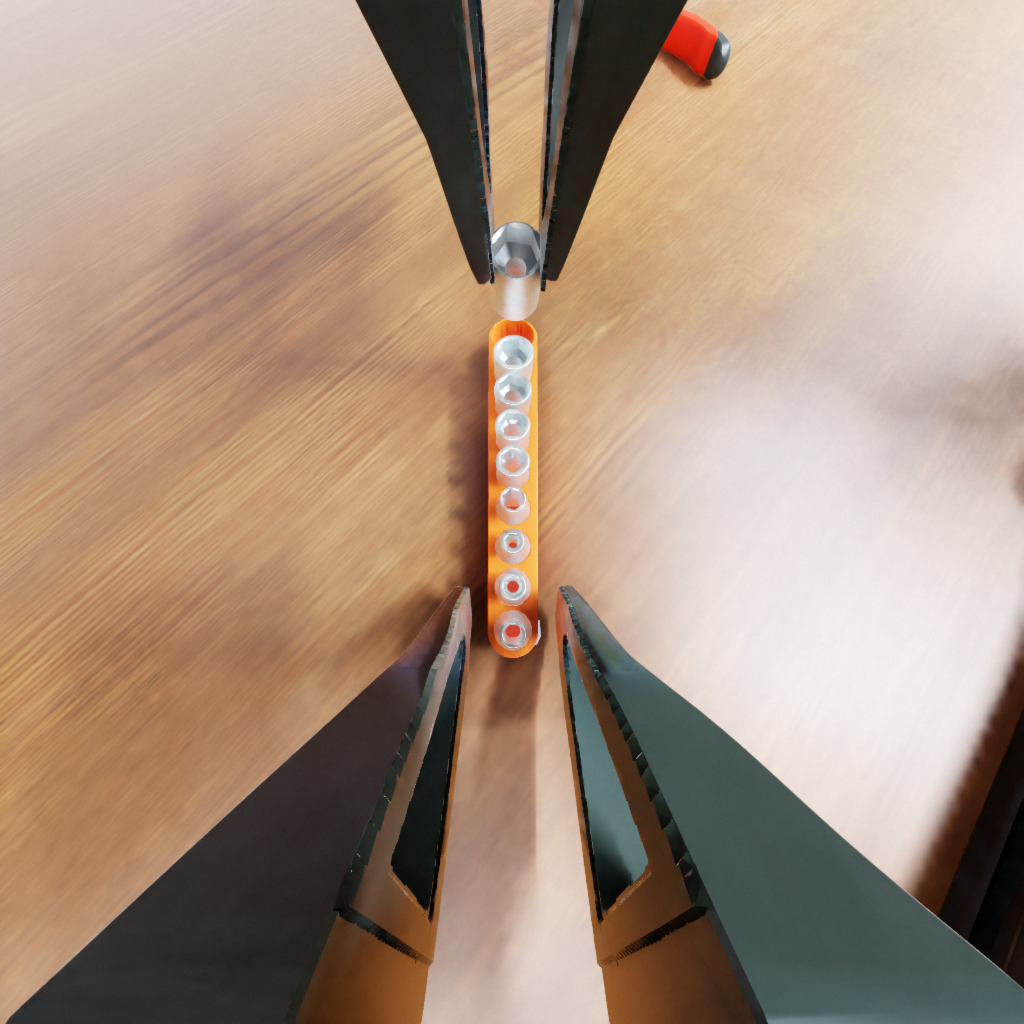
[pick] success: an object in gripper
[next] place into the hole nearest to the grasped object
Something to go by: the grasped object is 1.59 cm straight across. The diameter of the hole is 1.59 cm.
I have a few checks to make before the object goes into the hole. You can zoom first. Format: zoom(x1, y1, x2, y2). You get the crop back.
zoom(430, 170, 640, 380)
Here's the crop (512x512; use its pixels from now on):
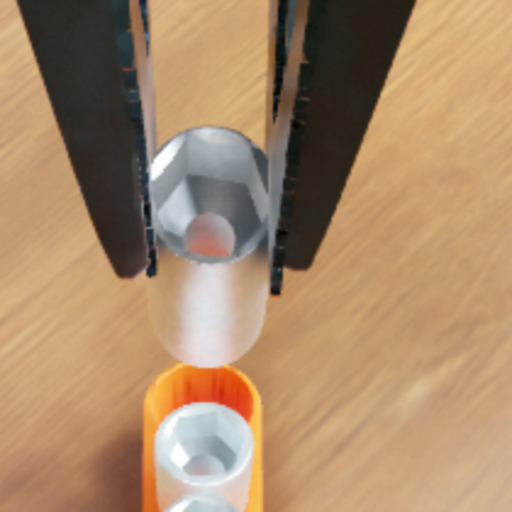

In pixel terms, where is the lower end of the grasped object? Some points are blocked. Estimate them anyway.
(206, 310)

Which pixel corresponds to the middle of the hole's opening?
(202, 404)

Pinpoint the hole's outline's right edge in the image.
(253, 405)

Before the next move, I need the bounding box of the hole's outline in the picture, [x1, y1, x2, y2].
[152, 363, 252, 447]

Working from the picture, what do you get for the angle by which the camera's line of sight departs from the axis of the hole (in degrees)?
43 deg

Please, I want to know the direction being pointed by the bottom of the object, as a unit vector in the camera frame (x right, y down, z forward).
[-0.02, -0.05, 1.00]

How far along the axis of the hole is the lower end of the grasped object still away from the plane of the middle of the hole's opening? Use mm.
16.7 mm

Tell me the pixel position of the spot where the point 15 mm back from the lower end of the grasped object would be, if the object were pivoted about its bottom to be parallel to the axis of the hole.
(208, 196)

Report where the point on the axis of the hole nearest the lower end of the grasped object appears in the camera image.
(203, 309)

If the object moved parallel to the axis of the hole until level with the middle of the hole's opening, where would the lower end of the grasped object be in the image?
(205, 405)

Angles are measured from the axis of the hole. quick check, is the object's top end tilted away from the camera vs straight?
no

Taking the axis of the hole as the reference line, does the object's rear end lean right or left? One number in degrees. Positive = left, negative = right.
-1

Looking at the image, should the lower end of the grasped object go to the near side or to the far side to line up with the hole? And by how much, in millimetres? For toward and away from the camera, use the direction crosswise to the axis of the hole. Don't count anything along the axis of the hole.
far side, 0.3 mm

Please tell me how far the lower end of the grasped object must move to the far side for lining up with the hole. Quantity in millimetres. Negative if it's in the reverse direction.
0.3

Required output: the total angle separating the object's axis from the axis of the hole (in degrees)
17 deg
